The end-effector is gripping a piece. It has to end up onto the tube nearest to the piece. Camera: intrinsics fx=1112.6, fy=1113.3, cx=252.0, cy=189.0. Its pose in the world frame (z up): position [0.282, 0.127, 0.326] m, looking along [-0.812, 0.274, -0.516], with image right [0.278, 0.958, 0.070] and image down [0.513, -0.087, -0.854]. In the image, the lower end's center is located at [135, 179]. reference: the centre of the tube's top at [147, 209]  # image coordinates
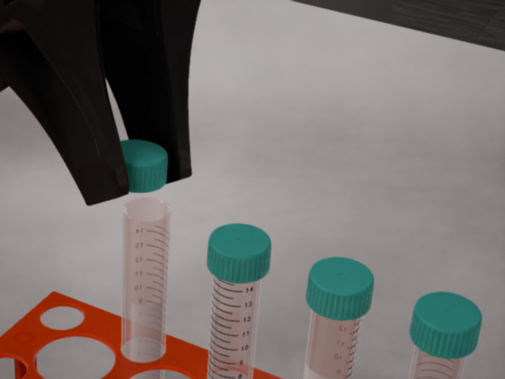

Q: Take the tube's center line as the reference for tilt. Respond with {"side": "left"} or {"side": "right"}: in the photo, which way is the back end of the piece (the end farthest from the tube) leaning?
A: {"side": "right"}

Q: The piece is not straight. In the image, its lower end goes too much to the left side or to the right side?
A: left

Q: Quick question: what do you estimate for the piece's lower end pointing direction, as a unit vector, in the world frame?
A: [0.06, -0.07, -1.00]

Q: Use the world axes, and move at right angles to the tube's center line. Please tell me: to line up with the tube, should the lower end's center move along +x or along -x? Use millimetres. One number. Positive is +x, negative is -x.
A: +8

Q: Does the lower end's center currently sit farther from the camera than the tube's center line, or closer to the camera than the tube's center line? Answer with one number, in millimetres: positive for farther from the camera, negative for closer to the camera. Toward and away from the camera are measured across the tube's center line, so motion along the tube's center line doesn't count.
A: +8

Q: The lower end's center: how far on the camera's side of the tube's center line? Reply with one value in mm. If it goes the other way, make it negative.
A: -8

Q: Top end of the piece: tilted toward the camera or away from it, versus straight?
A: Away

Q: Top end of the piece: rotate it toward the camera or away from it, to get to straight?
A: Toward

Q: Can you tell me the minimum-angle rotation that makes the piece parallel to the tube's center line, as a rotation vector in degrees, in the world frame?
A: [4, 3, 0]
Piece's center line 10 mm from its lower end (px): [137, 153]
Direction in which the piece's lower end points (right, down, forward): [-0.12, 0.89, 0.45]
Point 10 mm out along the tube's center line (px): [147, 184]
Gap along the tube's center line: 8 mm
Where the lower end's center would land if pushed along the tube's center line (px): [135, 197]
